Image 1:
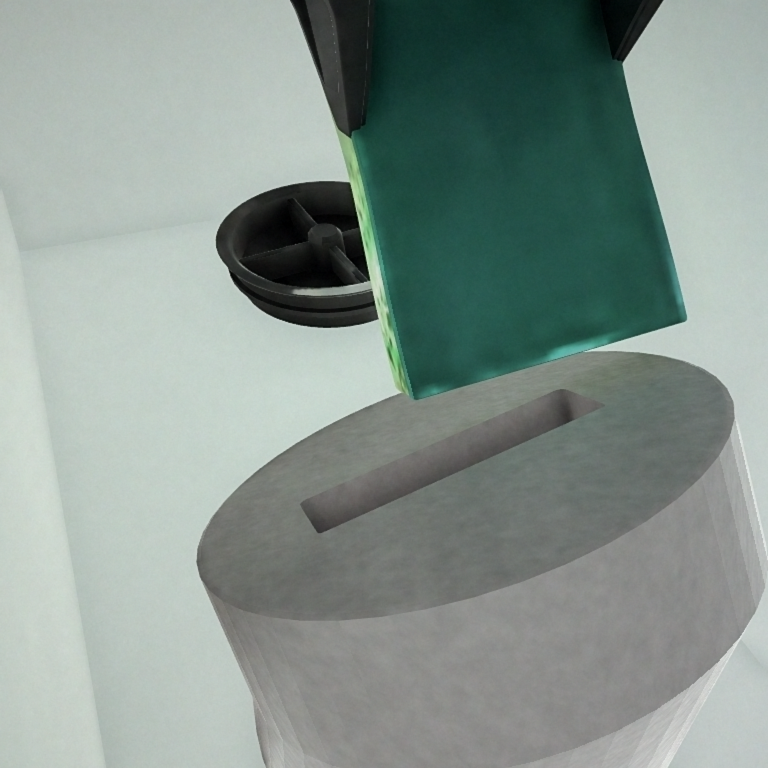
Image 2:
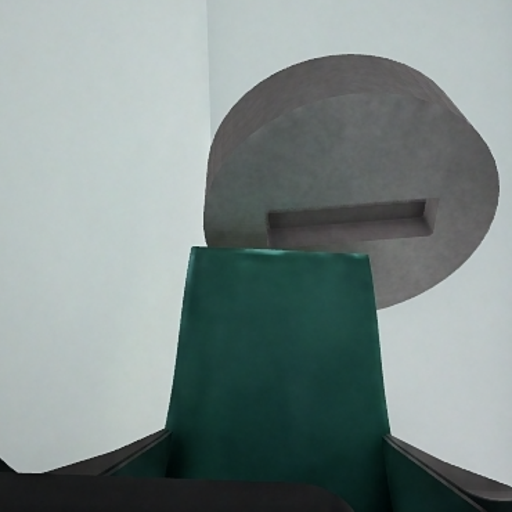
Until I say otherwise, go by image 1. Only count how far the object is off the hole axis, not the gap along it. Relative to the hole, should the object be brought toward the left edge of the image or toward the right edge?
It should be brought toward the left edge.
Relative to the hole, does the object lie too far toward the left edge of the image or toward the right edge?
It lies too far toward the right edge.
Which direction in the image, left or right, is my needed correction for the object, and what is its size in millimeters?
Left, 26.2 mm
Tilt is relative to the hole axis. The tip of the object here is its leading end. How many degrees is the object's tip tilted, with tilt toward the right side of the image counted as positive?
-3.1°
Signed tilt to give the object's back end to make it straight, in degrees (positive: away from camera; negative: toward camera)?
-8.5°
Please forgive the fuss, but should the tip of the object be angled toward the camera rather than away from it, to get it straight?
No
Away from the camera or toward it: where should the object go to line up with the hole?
Toward it
